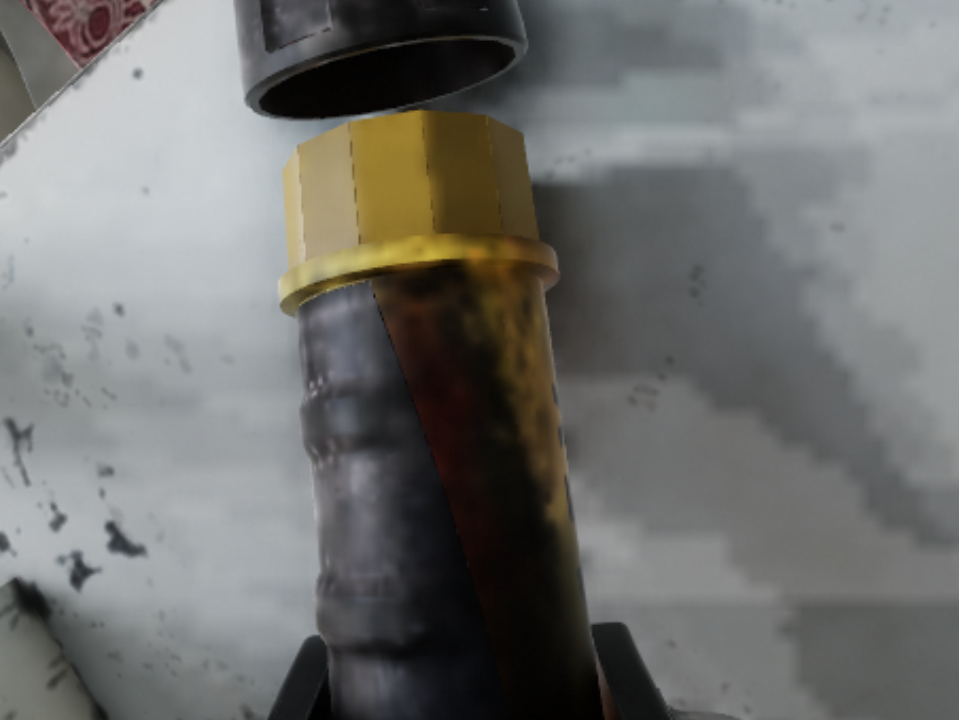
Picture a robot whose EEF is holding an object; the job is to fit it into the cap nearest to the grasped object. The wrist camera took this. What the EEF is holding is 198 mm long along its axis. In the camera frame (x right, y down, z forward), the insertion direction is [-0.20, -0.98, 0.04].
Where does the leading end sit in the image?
[404, 163]
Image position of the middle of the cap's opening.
[387, 83]
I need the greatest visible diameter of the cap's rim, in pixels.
259
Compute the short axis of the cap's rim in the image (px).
60
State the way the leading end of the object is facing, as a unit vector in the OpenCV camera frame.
[-0.10, -0.95, 0.28]
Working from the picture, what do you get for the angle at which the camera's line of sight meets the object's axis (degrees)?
69
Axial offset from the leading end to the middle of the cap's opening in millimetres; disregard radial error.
14 mm
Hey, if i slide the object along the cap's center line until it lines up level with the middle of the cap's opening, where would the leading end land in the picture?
[390, 89]
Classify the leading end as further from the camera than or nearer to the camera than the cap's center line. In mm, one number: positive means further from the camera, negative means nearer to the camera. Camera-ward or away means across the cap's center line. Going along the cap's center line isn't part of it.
6
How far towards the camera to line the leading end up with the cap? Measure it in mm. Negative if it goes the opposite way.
6
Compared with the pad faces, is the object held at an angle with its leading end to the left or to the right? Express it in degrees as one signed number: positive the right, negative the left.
-2
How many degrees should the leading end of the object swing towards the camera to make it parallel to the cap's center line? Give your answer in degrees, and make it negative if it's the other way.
14
